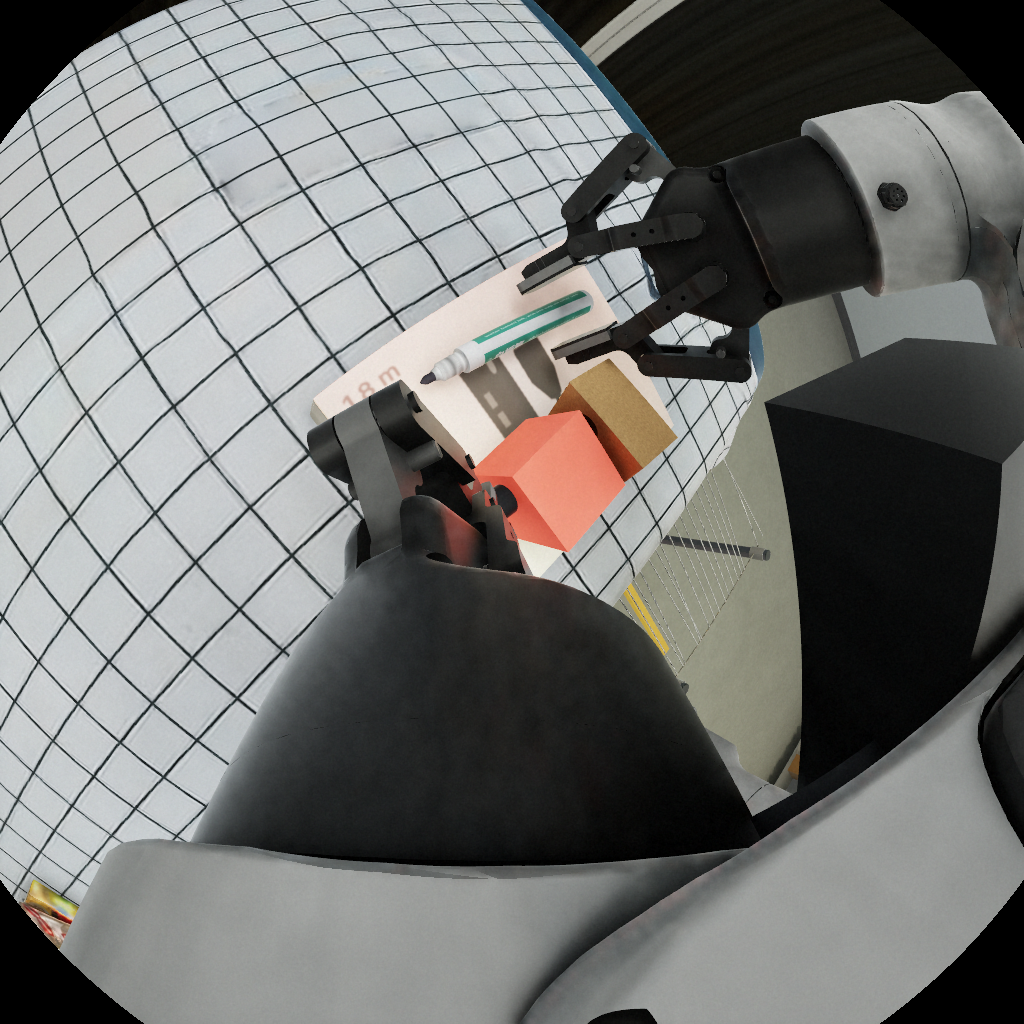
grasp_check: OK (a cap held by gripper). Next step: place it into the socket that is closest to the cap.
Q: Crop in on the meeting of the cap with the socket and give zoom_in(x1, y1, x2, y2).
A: zoom_in(480, 390, 650, 560)
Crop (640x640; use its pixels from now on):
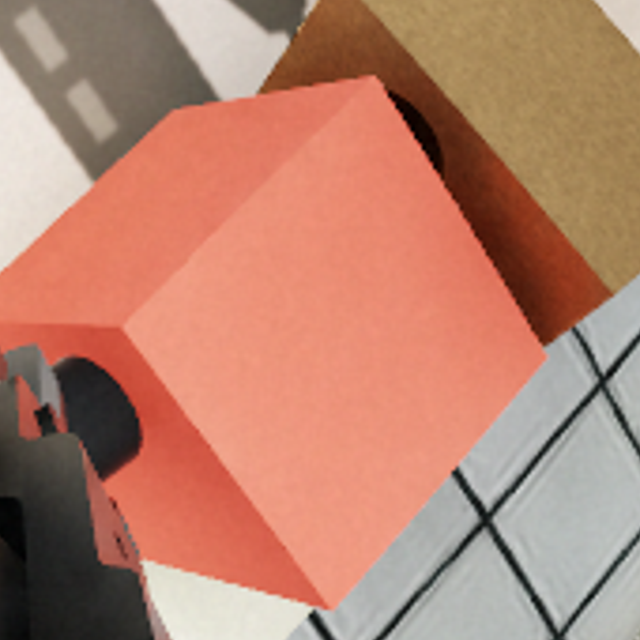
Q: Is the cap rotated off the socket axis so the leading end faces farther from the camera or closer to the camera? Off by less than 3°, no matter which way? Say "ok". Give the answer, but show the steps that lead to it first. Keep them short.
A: Leading end at [98, 408]
10 mm back along its center line: [41, 449]
If it were straight, that would be at [37, 453]
The difference has a component of 4.2 px closer to the camera
At about 2.73 px/mm, that's 4.2 / 2.73 = 1.5 mm
Its rear end leans asin(1.5 / 10) = 9° that way, so its leading end points farther from the camera
Answer: Farther
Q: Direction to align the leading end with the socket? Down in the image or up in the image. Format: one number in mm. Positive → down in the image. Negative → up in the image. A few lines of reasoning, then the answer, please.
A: Leading end at [98, 408], socket at [396, 142]
Gap along the axis ≈ 60.0 mm
Pushed straight in, it lands at [413, 175]
Its miss has a component of 37.2 px down in the image
Scale that way ≈ 7.08 px/mm
Offset = 37.2 / 7.08 = 5.3 mm
Answer: -5.3
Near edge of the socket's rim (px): [426, 120]
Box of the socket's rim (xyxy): [351, 87, 443, 195]
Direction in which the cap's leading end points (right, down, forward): [0.69, -0.52, 0.51]
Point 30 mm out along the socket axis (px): [247, 249]
